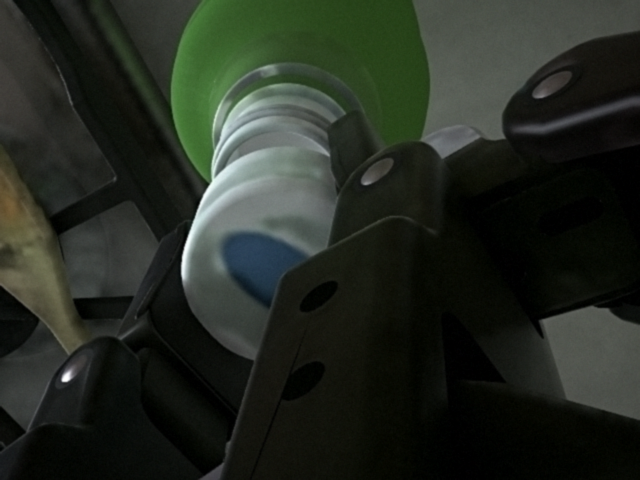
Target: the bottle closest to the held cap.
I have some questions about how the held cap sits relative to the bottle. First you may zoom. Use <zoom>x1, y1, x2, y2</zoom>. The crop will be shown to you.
<zoom>210, 50, 520, 360</zoom>
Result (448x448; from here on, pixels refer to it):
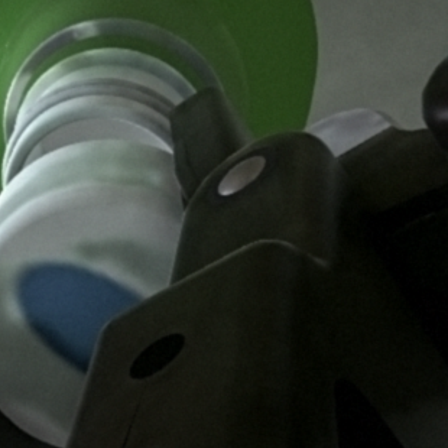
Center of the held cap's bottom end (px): [111, 267]
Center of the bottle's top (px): [102, 201]
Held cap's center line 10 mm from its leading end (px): [109, 303]
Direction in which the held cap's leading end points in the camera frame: [-0.01, -0.39, 0.92]
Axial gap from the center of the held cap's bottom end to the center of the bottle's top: 16.7 mm
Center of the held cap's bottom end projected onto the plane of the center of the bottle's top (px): [120, 206]
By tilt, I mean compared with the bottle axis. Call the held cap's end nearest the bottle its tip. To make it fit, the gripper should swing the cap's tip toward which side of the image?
Right
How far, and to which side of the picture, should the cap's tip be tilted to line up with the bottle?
1.6° to the right
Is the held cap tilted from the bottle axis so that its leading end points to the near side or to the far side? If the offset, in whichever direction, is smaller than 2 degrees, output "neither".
Far side
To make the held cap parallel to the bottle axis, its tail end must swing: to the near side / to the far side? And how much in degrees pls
Far side, 5.7 degrees
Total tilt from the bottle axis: 5.9 degrees
